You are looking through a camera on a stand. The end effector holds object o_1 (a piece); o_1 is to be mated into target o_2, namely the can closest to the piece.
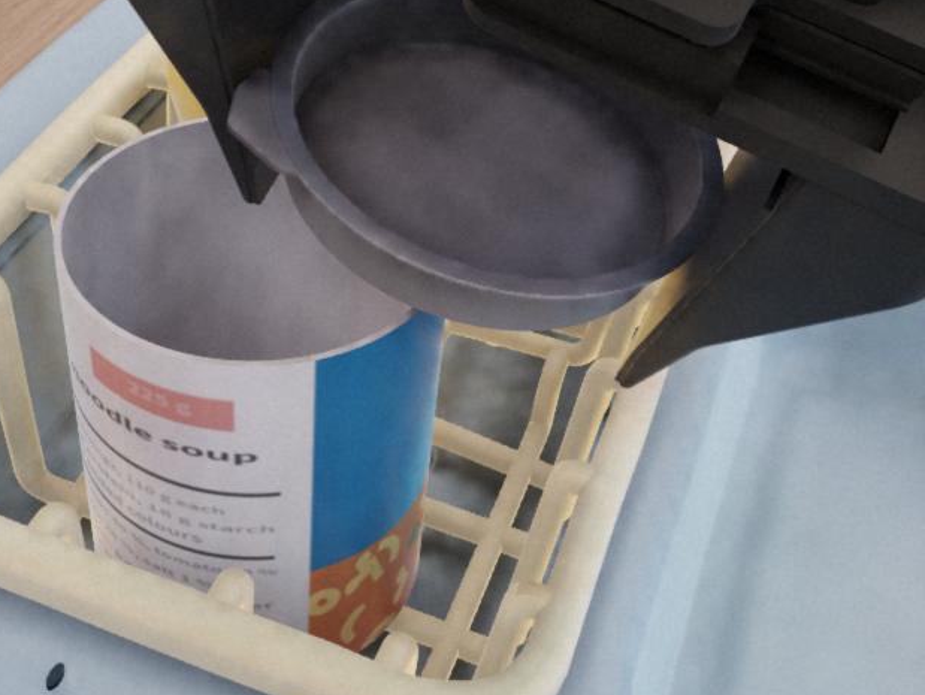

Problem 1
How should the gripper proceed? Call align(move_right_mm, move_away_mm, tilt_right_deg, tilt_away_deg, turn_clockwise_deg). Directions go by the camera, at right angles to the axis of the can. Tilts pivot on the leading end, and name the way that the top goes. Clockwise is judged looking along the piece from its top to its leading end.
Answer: align(-33.2, 2.0, -9, 7, 0)
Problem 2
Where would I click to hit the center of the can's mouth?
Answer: (255, 227)
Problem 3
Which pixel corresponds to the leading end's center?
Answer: (478, 175)
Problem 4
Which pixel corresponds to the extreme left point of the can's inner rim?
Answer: (63, 215)
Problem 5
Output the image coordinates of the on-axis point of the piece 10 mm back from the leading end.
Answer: (497, 125)
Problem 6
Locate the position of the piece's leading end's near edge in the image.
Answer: (476, 327)
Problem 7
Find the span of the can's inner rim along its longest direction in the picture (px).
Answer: 387 px
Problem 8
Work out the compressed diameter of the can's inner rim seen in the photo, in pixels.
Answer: 243 px
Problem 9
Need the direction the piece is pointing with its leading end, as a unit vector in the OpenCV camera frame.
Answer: [-0.20, 0.63, 0.75]
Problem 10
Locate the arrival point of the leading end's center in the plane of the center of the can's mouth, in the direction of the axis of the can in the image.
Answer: (468, 249)
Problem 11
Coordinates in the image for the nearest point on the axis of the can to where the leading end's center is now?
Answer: (255, 153)
